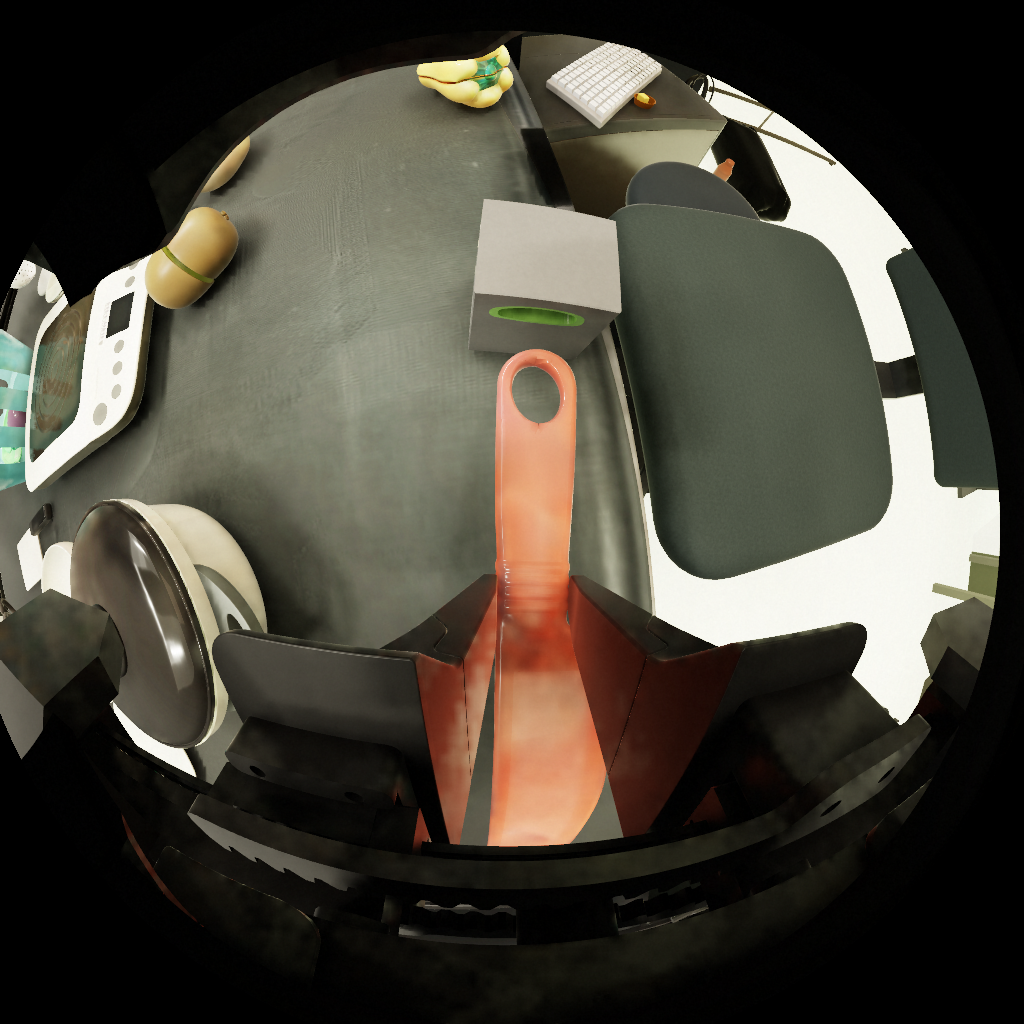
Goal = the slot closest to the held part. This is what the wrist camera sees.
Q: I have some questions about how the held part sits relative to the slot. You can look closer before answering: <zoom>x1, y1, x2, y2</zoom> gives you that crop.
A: <zoom>410, 240, 820, 650</zoom>
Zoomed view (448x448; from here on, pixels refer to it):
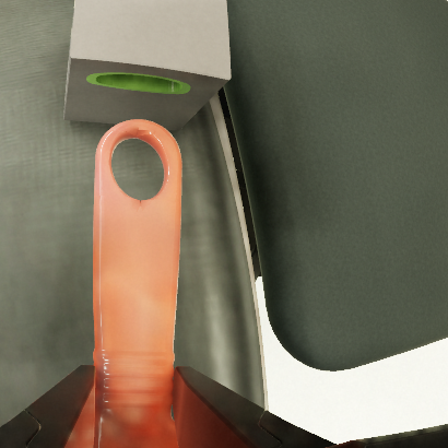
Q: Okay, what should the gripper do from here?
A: Tilt the held part's tail end 3° left and 4° away from the camera, pivoting on its leading end. Move the held part 3.8 mm away from the camera. Then push it straight in.
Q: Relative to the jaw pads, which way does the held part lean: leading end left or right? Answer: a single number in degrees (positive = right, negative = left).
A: -1
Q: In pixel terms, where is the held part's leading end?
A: (139, 121)
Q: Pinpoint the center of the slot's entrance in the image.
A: (139, 82)
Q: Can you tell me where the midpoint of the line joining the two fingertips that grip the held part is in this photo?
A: (129, 384)
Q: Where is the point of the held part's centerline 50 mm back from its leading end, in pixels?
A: (141, 298)
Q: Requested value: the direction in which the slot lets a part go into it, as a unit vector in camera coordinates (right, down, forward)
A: [0.05, -1.00, -0.06]
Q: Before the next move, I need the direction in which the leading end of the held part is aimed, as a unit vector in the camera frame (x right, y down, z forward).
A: [0.00, -1.00, 0.01]
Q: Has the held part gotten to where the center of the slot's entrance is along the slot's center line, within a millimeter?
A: No
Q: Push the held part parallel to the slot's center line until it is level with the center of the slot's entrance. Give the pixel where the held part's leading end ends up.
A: (140, 77)
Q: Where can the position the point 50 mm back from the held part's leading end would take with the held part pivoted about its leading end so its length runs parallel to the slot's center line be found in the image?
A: (131, 298)
